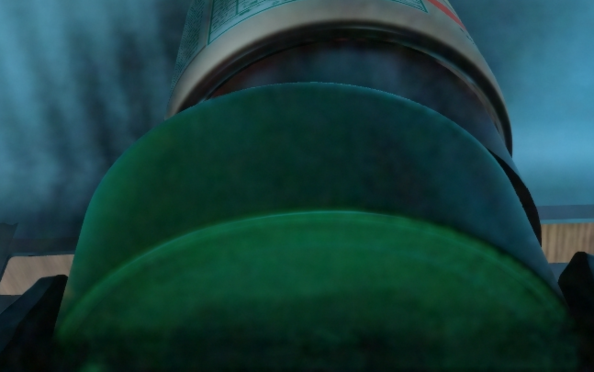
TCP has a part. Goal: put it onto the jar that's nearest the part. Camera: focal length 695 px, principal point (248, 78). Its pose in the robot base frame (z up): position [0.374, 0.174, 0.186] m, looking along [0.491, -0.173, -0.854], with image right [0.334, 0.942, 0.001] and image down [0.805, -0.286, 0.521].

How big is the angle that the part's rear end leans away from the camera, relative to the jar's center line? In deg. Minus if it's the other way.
-0.8
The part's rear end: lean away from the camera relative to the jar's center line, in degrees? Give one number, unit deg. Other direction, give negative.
-0.8
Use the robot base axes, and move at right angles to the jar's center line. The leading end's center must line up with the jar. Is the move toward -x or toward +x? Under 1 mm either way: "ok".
+x
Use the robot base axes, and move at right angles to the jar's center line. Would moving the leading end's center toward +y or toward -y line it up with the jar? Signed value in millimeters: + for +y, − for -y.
7
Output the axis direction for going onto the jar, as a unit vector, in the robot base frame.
[0.00, 0.00, -1.00]
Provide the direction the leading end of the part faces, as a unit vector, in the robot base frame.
[0.01, 0.00, -1.00]
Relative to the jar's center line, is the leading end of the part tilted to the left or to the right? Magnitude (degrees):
right, 0.2°
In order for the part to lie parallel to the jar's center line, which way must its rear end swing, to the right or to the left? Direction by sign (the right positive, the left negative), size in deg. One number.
0.2
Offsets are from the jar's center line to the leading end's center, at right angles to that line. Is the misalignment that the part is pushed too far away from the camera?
No
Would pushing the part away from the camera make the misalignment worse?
No
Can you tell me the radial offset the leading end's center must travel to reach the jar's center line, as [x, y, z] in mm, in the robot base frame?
[6.0, 6.9, 0.0]
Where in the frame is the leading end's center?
(300, 269)
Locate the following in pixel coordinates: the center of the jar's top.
(352, 268)
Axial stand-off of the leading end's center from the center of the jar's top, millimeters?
3 mm
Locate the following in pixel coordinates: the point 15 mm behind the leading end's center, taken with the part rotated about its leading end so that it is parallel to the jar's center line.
(307, 353)
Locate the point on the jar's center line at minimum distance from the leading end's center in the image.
(354, 284)
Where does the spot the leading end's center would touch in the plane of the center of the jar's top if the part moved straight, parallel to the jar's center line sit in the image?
(299, 253)
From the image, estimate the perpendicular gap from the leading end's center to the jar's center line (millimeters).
9 mm
